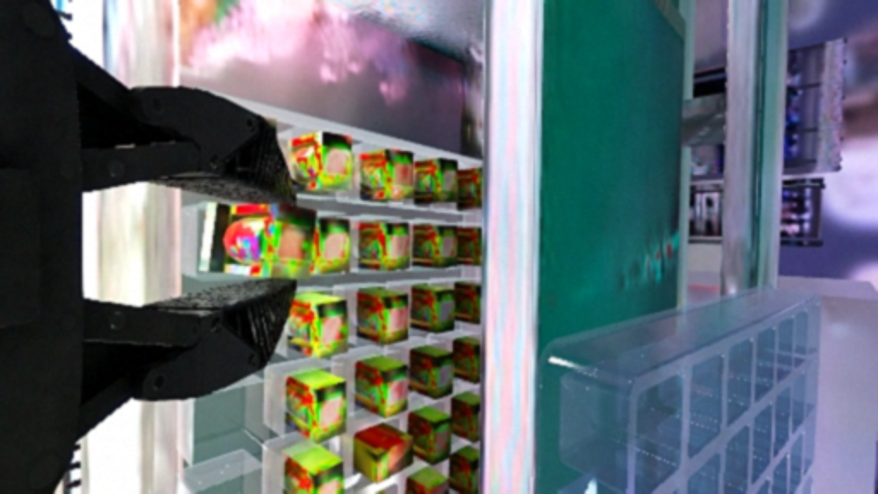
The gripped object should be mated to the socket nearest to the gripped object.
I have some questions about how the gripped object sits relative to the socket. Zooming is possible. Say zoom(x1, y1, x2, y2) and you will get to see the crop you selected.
zoom(130, 130, 320, 320)
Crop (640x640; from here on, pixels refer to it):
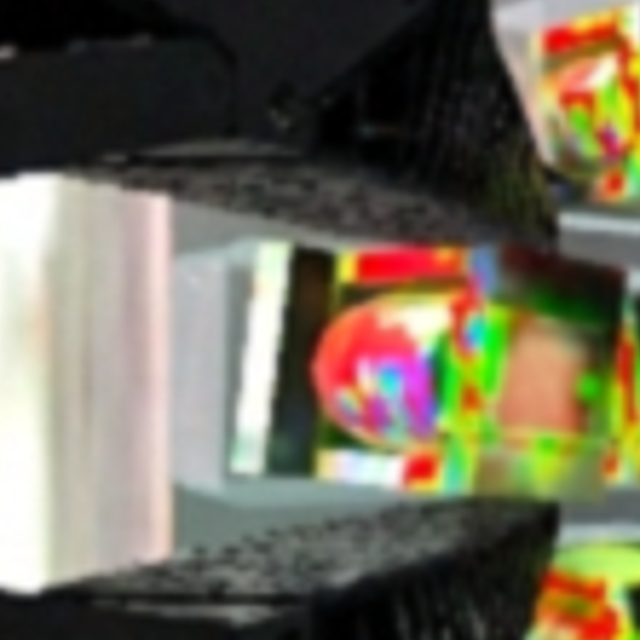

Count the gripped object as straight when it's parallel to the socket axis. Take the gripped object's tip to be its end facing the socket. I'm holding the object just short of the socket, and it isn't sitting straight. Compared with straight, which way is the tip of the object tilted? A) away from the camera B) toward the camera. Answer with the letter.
B

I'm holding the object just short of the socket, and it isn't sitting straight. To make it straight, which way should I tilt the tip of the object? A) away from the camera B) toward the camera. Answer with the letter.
A

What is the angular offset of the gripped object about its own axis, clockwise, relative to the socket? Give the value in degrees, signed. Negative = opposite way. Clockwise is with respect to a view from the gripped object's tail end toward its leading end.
6

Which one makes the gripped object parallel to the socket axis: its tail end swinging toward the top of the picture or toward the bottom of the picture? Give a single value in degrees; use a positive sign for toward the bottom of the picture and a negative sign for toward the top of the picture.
1

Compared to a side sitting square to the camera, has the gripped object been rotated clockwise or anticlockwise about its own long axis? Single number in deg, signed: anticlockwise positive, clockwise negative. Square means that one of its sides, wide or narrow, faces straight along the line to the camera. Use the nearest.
-6

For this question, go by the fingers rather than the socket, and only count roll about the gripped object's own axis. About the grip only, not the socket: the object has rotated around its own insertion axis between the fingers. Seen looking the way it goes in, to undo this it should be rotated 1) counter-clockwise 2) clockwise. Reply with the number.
1

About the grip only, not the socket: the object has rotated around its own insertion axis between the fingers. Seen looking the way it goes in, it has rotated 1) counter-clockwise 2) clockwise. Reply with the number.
2

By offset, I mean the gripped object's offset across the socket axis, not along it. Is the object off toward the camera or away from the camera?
toward the camera

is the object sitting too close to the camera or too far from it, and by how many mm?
too close to the camera, 4.5 mm

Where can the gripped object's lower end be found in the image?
[349, 372]

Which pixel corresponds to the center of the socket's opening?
[365, 376]

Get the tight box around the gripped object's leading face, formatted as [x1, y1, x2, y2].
[232, 270, 453, 465]

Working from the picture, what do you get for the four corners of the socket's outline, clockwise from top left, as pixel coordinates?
[226, 236], [492, 257], [486, 498], [221, 511]

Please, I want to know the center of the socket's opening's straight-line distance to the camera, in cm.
24.8 cm

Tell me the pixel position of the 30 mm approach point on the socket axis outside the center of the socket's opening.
[450, 381]

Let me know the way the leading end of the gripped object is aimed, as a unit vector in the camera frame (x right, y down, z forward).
[-0.80, -0.02, 0.60]

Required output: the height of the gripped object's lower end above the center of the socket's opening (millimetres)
5.6

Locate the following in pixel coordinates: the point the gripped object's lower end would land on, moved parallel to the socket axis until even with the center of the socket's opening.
[335, 372]
